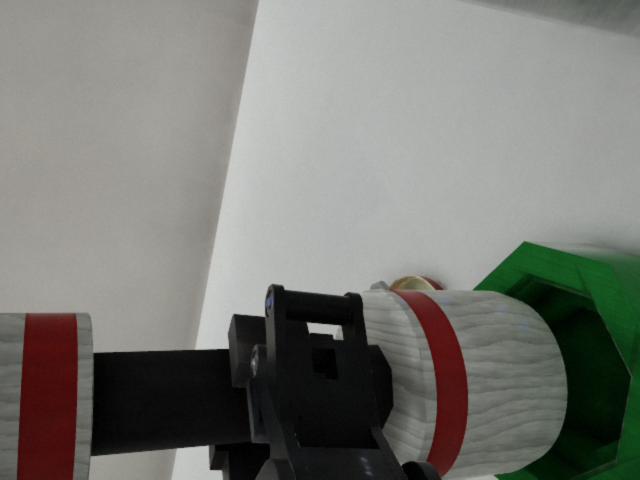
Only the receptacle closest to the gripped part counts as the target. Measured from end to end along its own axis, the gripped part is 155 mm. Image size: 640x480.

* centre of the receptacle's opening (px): (541, 378)
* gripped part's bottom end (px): (506, 378)
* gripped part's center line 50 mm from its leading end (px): (358, 386)
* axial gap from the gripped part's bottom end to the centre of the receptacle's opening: 5 mm
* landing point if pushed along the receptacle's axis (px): (520, 377)
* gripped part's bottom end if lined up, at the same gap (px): (526, 379)
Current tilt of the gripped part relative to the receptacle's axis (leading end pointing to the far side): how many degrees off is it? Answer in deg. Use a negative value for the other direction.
-1
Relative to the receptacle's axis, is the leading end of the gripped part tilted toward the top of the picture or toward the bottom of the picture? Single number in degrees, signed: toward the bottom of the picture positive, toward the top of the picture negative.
1
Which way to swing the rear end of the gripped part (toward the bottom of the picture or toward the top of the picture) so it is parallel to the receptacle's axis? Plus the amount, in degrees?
down, 1 degree
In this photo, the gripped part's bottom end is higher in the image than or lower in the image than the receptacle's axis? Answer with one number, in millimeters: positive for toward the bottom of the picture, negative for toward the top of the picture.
-1
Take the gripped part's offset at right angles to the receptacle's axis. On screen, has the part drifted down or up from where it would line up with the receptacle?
Up
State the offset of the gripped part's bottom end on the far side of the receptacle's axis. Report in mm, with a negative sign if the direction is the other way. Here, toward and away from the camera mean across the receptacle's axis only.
8
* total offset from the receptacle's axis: 9 mm
